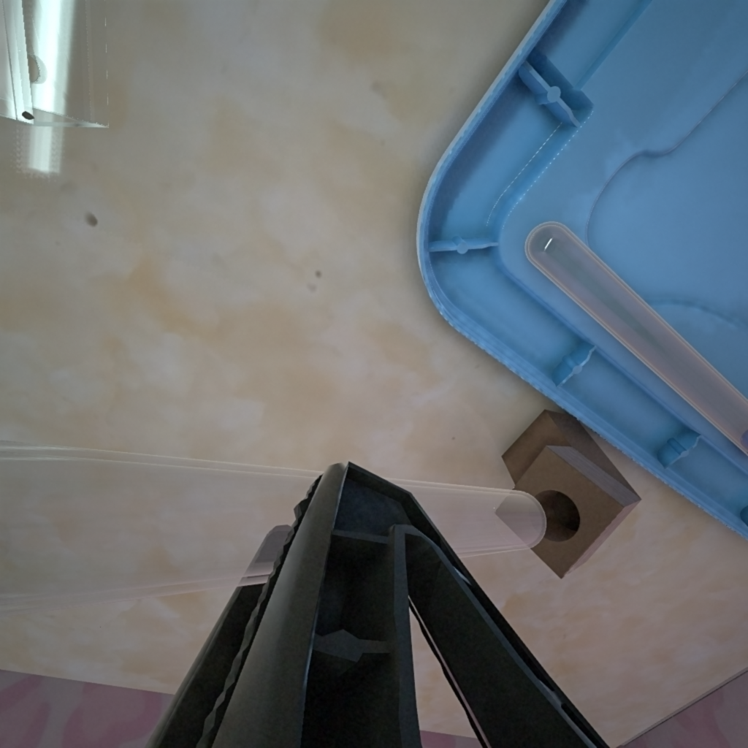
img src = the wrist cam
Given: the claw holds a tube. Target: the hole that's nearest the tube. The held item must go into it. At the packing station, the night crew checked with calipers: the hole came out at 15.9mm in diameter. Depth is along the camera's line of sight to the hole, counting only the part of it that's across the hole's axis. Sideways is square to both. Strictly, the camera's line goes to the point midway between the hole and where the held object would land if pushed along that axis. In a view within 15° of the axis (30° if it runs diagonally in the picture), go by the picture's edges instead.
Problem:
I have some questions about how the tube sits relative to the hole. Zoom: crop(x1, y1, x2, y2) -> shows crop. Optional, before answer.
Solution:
crop(410, 430, 660, 680)
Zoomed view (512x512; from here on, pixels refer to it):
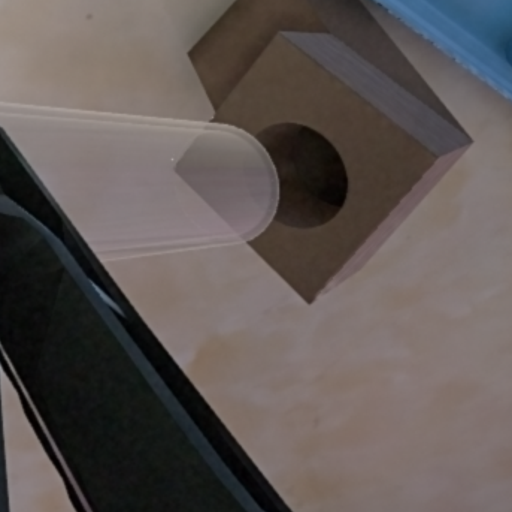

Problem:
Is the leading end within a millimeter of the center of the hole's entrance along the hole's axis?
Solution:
No
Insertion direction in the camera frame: [0.65, 0.14, 0.75]
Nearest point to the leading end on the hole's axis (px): [224, 197]

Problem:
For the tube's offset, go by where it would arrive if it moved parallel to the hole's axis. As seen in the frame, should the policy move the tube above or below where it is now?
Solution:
Below
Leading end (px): [221, 182]
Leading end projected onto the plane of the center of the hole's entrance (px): [291, 162]
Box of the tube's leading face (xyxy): [168, 123, 279, 244]
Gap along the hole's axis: 28 mm
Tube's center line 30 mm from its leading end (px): [109, 183]
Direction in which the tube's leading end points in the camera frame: [0.65, 0.24, 0.72]
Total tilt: 6 deg
